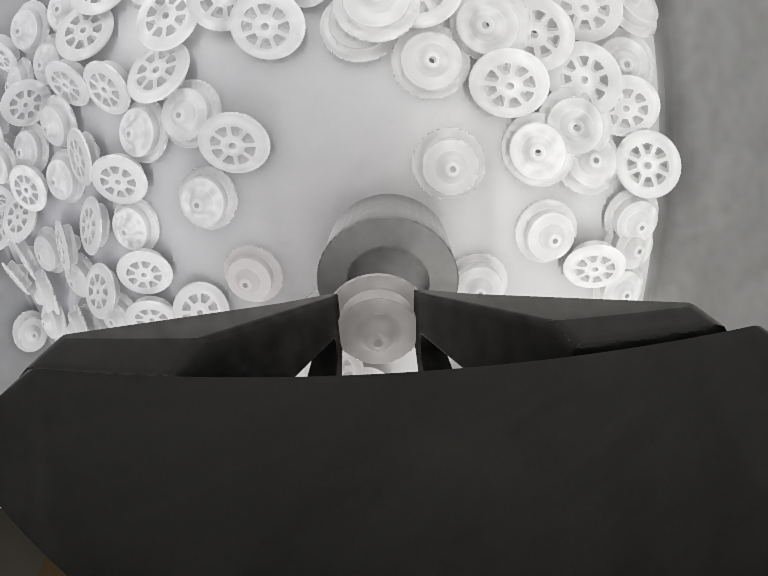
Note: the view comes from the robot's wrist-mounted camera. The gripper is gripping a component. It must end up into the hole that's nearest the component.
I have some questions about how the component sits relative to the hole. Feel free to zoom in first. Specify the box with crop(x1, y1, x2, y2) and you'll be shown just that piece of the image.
crop(280, 170, 490, 380)
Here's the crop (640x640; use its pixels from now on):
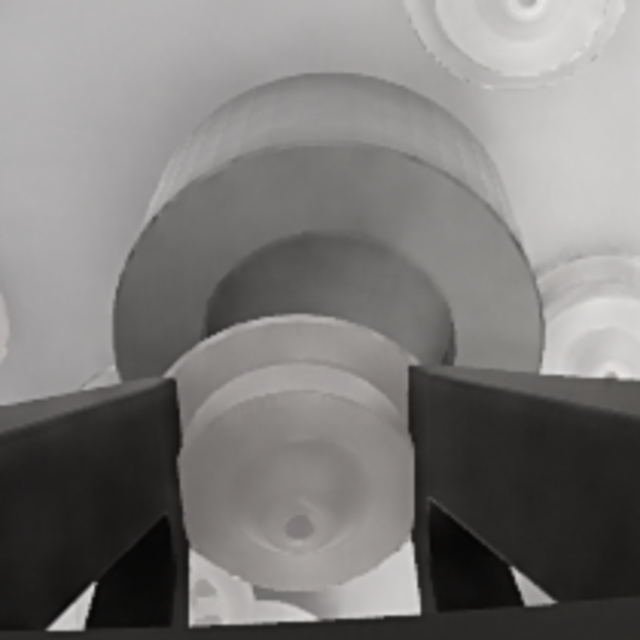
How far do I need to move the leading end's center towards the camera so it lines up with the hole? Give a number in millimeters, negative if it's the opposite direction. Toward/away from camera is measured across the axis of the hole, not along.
-5.9
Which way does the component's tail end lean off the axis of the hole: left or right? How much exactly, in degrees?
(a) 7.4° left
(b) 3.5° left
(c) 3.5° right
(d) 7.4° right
c
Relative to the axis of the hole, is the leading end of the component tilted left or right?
Left
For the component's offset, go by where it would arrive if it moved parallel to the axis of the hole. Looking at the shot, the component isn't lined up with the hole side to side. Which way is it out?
Left
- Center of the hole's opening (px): (327, 350)
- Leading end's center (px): (296, 450)
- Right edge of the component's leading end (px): (453, 454)
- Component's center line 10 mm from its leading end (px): (298, 516)
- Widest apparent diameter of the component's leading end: 316 px
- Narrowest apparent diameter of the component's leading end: 264 px
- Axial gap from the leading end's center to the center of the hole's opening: 30.1 mm
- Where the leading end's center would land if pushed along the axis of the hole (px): (308, 302)
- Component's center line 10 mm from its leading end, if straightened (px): (291, 517)
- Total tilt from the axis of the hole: 3.6°
